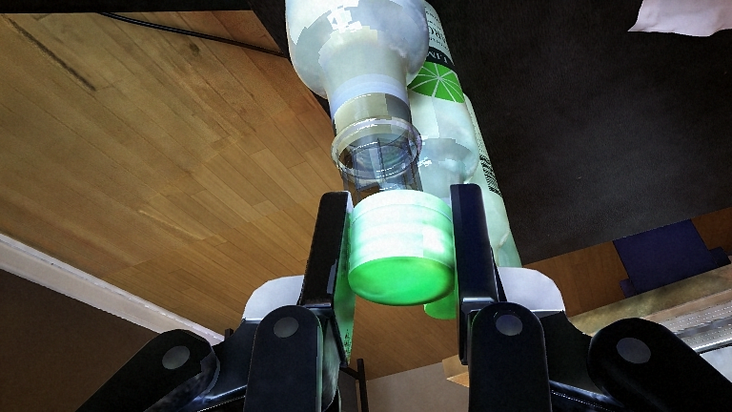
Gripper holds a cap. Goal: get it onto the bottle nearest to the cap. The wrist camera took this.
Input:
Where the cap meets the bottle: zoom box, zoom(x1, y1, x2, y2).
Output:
zoom(310, 110, 510, 310)
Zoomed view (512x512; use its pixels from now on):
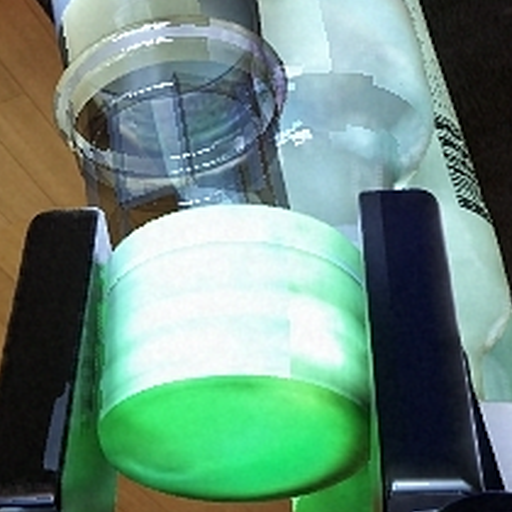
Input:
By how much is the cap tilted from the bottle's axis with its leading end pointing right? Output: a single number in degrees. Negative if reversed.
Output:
8.2
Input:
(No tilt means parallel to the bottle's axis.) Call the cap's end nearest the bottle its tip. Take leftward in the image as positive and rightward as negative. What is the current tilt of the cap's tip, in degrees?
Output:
-8.2°
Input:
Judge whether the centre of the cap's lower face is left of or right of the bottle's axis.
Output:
right
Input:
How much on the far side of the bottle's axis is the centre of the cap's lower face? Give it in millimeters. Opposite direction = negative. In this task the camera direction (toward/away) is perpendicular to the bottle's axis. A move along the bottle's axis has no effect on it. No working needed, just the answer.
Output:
-2.2
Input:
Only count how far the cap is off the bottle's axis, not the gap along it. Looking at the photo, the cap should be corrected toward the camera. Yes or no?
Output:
No
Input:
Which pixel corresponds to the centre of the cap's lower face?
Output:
(235, 281)
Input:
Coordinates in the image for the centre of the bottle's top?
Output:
(193, 238)
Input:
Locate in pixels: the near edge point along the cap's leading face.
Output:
(223, 202)
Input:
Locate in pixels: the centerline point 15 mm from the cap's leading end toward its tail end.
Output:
(236, 420)
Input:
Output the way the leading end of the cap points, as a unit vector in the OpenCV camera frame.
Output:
[0.03, -0.82, 0.57]
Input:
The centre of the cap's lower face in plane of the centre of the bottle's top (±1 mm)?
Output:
no
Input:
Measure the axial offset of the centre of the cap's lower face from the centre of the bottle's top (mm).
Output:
7.4 mm
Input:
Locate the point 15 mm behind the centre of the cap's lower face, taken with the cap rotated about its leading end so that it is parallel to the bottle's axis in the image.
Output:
(260, 419)
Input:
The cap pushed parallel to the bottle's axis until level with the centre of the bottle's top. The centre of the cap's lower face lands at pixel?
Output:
(224, 220)
